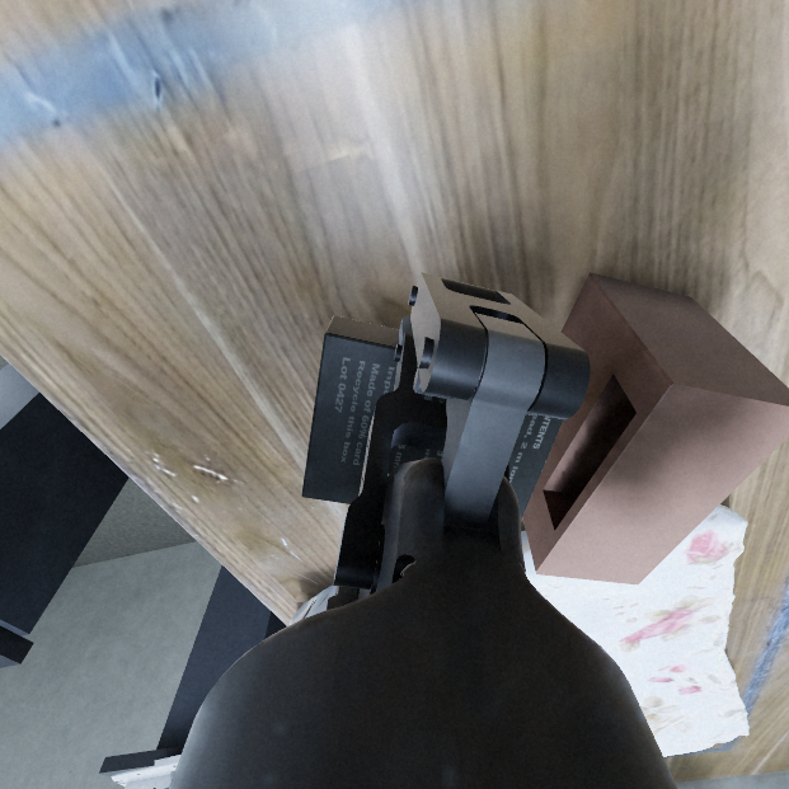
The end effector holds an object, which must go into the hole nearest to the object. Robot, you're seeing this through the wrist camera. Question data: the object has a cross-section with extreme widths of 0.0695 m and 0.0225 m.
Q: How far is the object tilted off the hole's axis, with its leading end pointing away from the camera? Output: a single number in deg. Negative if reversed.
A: -1.0

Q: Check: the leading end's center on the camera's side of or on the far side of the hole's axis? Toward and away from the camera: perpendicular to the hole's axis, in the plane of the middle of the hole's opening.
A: Far side

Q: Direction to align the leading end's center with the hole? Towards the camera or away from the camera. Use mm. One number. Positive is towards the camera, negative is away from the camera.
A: 2.0

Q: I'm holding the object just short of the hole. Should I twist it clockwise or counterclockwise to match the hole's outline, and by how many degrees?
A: Clockwise, 12.4 degrees.

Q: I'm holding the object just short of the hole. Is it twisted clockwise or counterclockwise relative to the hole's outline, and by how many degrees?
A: Counterclockwise, 12.4 degrees.

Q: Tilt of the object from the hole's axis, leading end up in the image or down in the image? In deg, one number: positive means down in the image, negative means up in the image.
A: 1.3

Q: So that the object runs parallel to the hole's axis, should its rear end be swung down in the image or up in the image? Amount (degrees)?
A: 1.3 deg down
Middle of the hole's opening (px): [582, 457]
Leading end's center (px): [537, 449]
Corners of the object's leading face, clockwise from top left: [559, 364], [578, 386], [517, 530], [506, 497]
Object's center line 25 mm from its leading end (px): [481, 439]
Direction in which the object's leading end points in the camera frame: [0.97, 0.18, 0.16]
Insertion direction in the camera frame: [0.97, 0.16, 0.18]
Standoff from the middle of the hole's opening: 19.4 mm
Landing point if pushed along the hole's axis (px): [579, 456]
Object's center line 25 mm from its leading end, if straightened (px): [481, 440]
